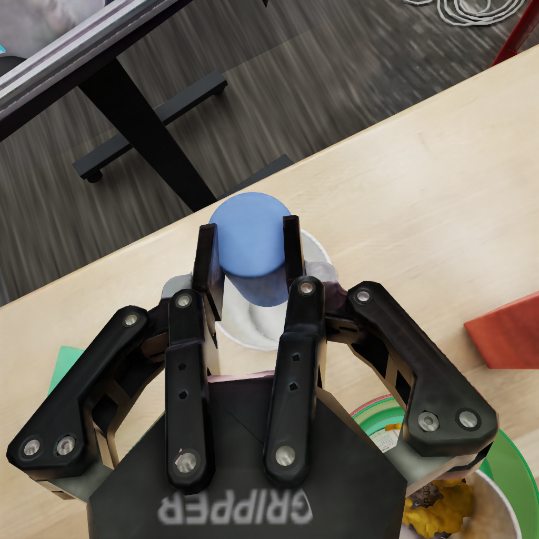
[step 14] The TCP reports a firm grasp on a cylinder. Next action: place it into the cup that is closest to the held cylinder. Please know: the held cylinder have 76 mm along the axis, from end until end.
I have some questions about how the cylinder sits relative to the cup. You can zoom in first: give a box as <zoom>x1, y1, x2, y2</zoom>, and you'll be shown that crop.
<zoom>160, 170, 390, 400</zoom>
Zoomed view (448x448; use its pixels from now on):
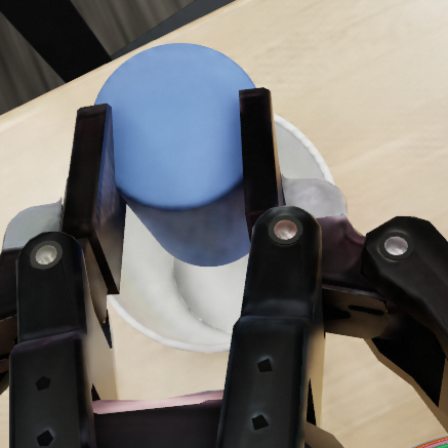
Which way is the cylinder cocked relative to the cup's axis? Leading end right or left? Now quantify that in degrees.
left, 3 degrees
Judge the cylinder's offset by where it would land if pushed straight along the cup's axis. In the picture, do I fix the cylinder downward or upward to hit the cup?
Fix it downward in the picture.
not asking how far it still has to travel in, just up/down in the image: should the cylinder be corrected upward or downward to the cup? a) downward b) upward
a
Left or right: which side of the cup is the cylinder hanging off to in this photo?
right
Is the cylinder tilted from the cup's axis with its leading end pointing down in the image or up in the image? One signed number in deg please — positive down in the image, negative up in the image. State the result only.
1
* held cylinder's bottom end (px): [210, 204]
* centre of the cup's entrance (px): [210, 222]
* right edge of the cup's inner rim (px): [333, 218]
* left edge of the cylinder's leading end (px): [146, 205]
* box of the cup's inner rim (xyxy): [93, 106, 333, 344]
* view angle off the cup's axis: 14 degrees
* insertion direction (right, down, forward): [0.15, 0.22, 0.96]
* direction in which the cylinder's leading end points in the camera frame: [0.09, 0.24, 0.97]
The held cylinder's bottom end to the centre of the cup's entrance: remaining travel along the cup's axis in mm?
Can't tell exactly when looking along the axis: roughly 1 to 29 mm. A side view would help.
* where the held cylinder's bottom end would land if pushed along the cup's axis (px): [213, 209]
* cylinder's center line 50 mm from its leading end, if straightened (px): [178, 161]
